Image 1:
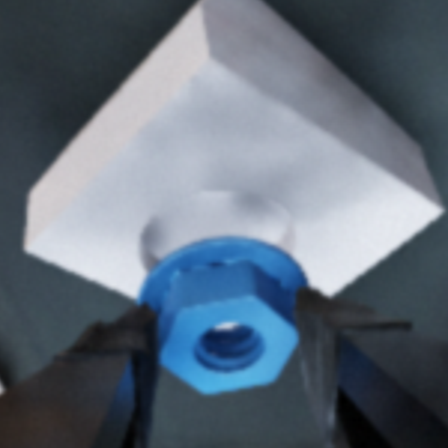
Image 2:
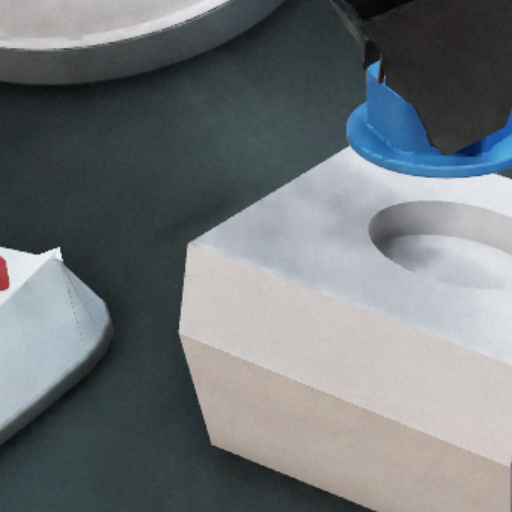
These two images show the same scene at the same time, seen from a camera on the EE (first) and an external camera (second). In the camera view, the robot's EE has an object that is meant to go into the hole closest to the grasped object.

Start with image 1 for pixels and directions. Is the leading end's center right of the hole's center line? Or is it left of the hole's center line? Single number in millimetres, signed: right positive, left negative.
-0.4
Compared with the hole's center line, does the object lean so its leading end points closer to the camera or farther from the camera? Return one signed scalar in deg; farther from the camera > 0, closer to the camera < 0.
10
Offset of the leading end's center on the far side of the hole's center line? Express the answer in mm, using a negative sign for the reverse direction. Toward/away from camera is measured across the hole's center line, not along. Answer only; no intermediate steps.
-8.0
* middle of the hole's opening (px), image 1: [218, 246]
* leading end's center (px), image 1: [223, 302]
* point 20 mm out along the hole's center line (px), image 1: [227, 319]
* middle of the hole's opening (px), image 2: [462, 242]
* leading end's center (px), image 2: [444, 135]
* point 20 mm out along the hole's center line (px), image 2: [482, 142]
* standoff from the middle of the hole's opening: 21.5 mm
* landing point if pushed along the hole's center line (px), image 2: [423, 244]
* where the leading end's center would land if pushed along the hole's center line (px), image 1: [213, 222]
